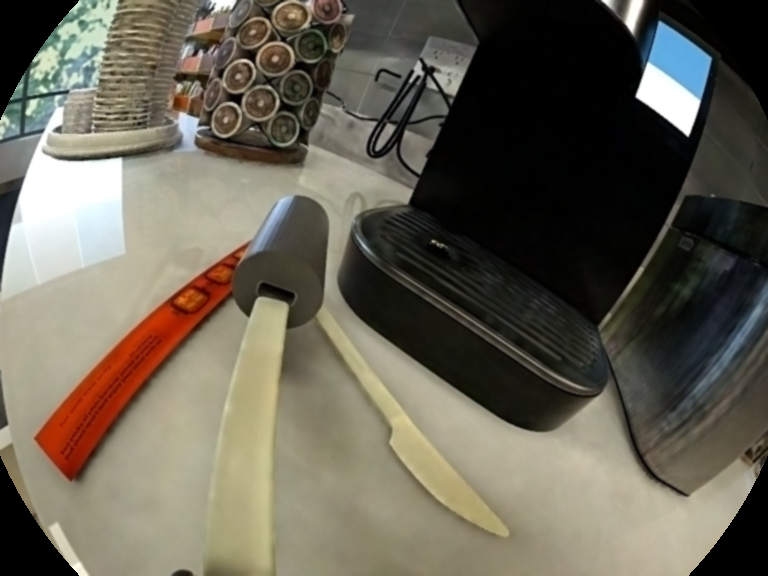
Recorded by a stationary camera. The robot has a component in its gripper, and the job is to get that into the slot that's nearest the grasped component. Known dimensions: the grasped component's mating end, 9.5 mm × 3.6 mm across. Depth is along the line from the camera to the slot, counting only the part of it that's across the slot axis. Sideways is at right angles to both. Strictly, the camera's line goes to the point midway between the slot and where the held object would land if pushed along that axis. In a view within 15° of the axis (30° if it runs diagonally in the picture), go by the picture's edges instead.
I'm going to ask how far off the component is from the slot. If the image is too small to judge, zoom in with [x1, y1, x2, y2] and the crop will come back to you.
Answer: [180, 250, 320, 390]
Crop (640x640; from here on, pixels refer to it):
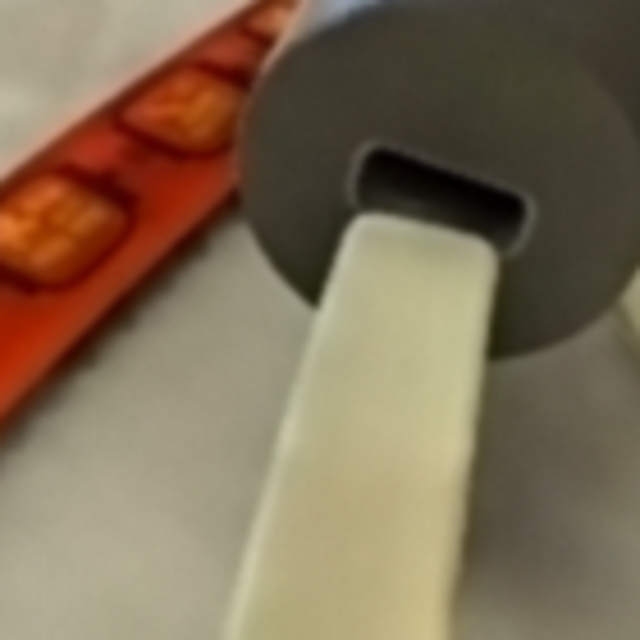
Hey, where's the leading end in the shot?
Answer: [425, 237]
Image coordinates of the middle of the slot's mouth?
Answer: [440, 201]
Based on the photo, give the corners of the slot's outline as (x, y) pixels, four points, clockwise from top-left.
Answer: [368, 141], [534, 199], [509, 259], [348, 203]
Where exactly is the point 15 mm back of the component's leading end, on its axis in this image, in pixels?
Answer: [387, 398]
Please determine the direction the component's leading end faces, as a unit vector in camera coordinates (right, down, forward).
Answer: [-0.18, -0.50, 0.85]
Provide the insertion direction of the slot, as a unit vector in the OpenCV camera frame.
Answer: [-0.13, -0.57, 0.81]
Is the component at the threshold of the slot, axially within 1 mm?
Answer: No
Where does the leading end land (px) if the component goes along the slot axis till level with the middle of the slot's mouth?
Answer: [436, 200]
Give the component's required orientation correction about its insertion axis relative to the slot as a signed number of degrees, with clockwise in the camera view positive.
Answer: 7°
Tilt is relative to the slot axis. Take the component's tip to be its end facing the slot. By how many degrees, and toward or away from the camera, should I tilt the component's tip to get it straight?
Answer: 5 degrees, toward the camera.
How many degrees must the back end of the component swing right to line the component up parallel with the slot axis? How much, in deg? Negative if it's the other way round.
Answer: -1
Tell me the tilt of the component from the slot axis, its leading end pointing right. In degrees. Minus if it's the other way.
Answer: -1
